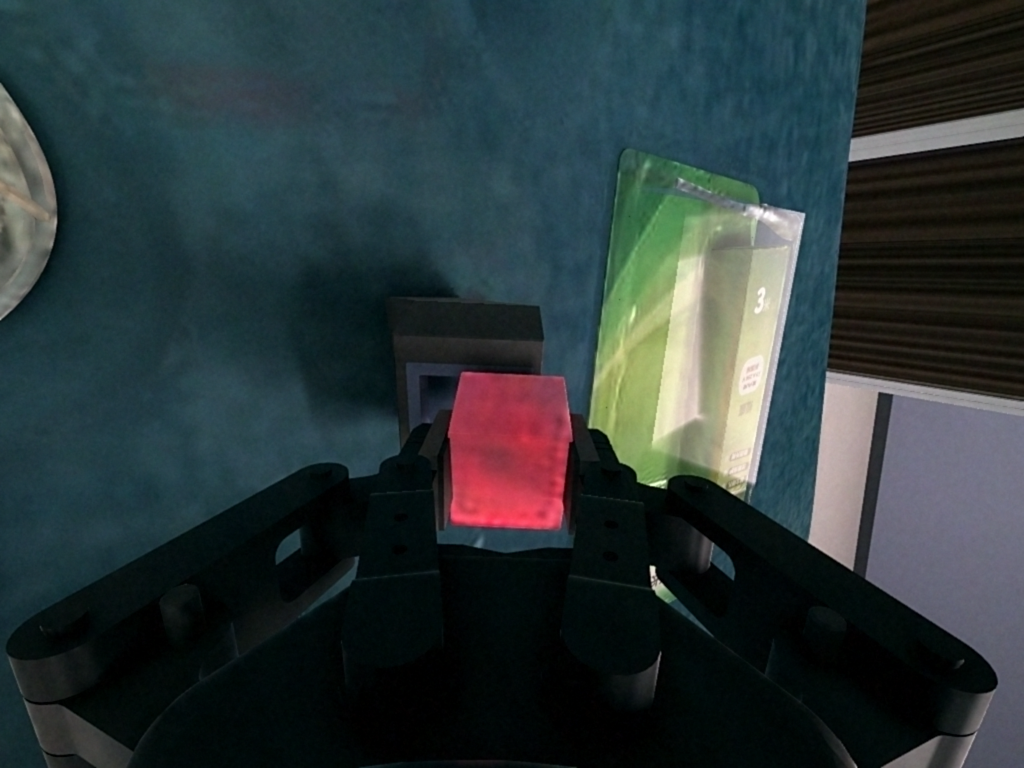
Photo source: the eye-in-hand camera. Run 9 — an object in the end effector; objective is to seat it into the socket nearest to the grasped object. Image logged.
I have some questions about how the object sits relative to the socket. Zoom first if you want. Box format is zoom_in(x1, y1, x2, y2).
zoom_in(380, 190, 700, 510)
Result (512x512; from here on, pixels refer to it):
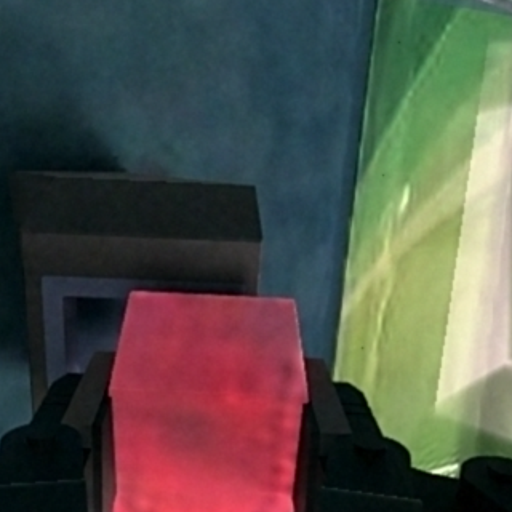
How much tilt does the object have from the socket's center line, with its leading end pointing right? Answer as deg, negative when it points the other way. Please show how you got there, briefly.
Leading end at (208, 364)
30 mm back along its center line: (205, 457)
If it were straight, that would be at (207, 445)
The difference has a component of 0.2 px left
At about 5.34 px/mm, that's 0.2 / 5.34 = 0.0 mm
Its rear end leans asin(0.0 / 30) = 0° that way
So: 0
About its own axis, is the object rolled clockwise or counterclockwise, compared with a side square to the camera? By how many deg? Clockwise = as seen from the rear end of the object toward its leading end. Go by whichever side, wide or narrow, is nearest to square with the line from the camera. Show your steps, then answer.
Across its leading end, its midline runs from (131, 361) to (286, 368)
Square to the camera, that would run from (131, 361) to (286, 367)
So it's rolled about 1° clockwise
So: clockwise, 1°
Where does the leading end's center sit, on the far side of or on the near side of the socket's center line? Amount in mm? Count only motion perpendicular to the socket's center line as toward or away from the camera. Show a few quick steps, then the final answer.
Leading end at (208, 364), socket at (143, 372)
Gap along the axis ≈ 5.3 mm
Pushed straight in, it lands at (209, 353)
Its miss has a component of 26.1 px to the near side
Scale that way ≈ 3.79 px/mm
Offset = 26.1 / 3.79 = 6.9 mm
So: near side, 6.9 mm
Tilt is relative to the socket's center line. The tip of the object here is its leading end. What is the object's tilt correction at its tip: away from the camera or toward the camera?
The tip needs 6° away from the camera.
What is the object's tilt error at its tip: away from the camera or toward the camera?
The tip is off by 6° toward the camera.
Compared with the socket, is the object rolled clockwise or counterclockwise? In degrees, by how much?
0°
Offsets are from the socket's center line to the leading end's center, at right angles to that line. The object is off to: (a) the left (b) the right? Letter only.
b
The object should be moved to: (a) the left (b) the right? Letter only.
a
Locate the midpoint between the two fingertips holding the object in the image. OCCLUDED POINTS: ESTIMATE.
(207, 410)
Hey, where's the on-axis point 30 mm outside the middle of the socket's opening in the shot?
(129, 450)
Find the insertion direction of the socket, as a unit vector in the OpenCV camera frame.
[0.01, -0.44, 0.90]
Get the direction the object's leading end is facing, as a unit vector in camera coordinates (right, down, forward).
[0.02, -0.52, 0.85]
